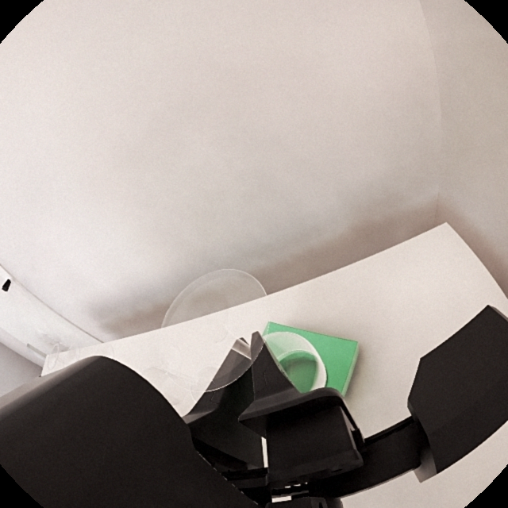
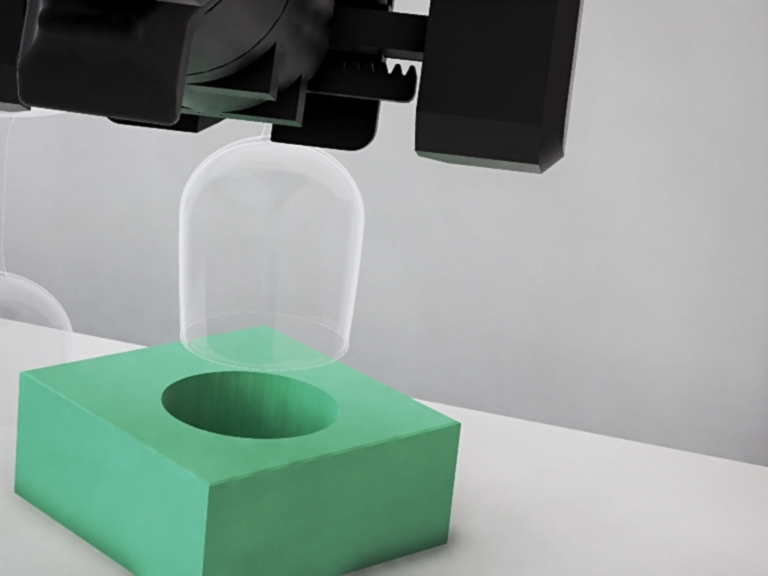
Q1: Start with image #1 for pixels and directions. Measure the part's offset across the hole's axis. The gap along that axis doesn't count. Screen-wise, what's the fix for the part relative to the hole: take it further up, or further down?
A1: Take it further up on the screen.
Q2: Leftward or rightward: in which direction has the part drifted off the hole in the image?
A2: Rightward
